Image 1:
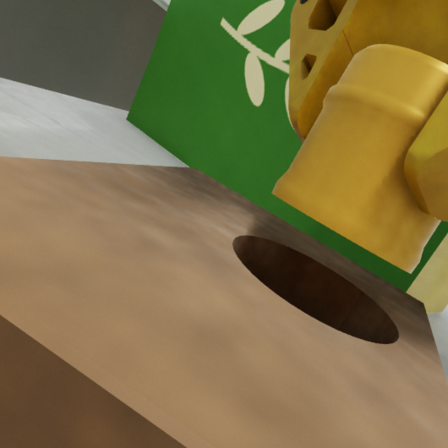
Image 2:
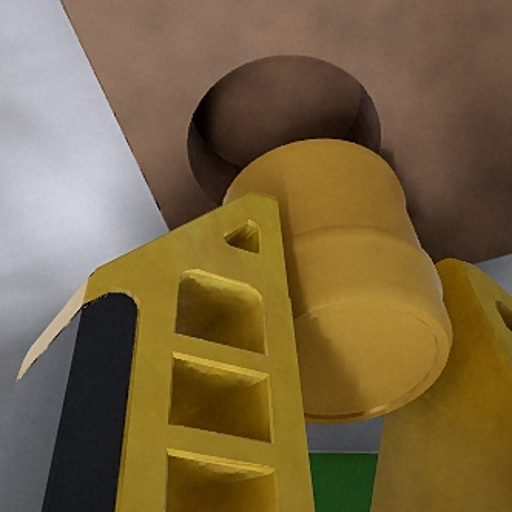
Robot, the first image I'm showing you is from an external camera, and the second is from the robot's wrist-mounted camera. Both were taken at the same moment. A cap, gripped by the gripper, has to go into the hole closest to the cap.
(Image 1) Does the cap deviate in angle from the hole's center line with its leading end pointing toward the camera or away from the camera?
Toward

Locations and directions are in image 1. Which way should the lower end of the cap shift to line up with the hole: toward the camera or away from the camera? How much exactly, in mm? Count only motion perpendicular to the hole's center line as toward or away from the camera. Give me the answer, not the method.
Toward, 9.4 mm

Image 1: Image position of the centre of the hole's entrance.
(315,284)

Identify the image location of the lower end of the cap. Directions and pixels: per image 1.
(339,232)

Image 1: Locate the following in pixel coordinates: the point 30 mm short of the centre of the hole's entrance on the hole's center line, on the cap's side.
(398,147)

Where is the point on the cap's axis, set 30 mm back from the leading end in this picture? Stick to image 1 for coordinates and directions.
(416,104)

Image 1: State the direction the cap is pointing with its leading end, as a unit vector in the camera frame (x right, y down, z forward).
[-0.49, 0.86, 0.15]

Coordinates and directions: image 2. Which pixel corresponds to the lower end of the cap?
(311,212)

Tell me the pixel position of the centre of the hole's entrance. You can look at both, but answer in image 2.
(284,145)

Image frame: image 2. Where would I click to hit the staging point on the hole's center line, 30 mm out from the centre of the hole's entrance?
(303,243)

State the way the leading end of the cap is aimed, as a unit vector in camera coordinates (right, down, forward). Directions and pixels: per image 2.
[-0.11, -0.61, 0.79]

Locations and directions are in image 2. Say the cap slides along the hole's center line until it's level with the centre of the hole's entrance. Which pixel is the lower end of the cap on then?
(304,182)

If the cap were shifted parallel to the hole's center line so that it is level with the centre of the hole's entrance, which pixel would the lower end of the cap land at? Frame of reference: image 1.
(316,271)

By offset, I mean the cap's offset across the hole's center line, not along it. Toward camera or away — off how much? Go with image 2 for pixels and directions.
9.2 mm away from the camera.

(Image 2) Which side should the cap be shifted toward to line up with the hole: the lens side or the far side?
the lens side

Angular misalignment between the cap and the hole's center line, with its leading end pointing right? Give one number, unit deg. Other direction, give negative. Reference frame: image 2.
-1

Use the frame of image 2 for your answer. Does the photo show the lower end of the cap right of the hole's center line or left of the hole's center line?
Right

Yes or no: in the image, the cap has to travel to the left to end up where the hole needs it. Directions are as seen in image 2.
Yes
